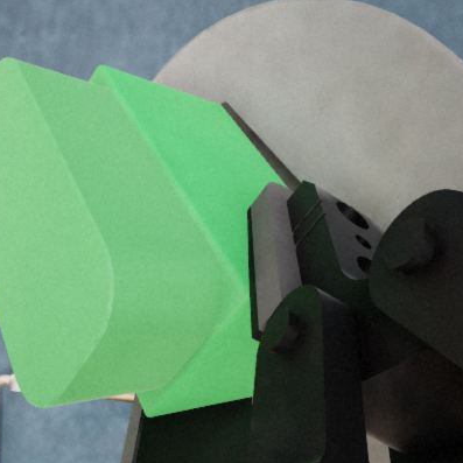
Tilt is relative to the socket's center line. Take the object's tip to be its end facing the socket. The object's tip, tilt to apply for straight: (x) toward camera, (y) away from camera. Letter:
y

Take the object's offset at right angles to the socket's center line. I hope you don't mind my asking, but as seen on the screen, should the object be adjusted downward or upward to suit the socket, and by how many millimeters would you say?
Downward, 2.3 mm

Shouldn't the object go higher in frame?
No

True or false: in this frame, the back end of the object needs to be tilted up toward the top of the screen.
False

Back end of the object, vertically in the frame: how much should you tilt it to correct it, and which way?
6.5°, down

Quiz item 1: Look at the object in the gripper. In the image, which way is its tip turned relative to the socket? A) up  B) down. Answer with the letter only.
B
